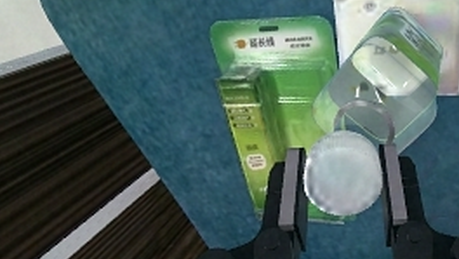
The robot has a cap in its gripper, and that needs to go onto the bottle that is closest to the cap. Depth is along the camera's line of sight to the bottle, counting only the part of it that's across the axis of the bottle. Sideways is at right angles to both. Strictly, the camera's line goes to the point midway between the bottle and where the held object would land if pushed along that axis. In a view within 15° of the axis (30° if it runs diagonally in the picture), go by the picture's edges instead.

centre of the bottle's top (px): (363, 130)
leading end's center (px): (343, 164)
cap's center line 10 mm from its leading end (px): (343, 175)
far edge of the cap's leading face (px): (331, 193)
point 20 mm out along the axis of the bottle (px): (354, 150)
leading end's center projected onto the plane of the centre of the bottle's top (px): (359, 130)
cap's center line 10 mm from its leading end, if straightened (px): (337, 177)
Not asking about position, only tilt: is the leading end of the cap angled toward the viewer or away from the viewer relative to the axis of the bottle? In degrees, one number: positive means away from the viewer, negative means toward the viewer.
11
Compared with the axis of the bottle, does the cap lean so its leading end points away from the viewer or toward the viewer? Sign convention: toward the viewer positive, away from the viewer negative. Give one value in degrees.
-11
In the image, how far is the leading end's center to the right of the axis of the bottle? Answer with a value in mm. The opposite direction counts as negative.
-2
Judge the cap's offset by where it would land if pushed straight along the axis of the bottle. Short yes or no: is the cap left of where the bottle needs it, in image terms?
Yes
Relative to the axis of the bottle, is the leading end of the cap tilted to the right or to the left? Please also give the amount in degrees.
11° left
